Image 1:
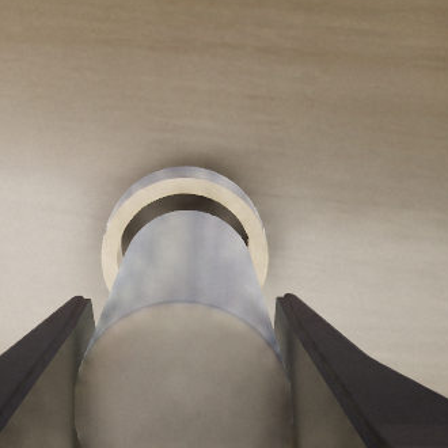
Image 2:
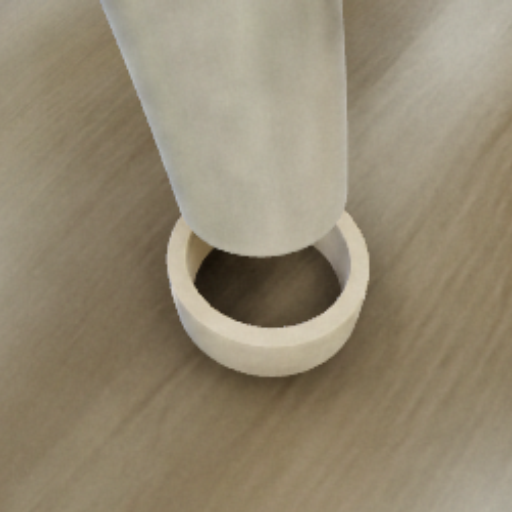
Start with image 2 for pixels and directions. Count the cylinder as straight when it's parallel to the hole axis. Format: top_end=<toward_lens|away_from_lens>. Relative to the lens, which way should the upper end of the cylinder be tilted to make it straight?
top_end=toward_lens
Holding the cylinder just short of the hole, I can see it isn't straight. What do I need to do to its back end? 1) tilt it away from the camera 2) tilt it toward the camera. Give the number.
2
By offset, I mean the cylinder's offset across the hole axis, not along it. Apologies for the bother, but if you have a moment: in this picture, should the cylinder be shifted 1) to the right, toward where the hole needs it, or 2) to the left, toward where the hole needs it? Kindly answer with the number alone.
1
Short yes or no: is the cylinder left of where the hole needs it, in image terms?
Yes
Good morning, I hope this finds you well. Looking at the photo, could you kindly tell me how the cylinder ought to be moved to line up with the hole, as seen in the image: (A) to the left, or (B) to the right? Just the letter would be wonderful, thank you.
B
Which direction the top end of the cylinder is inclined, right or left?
It is inclined to the left.
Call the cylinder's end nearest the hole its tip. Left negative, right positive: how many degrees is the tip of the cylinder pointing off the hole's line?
5.1°
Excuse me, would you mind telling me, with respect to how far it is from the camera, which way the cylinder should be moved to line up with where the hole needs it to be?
Nearer the camera
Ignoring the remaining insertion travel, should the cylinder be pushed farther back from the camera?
No.
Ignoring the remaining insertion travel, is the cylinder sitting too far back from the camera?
Yes.
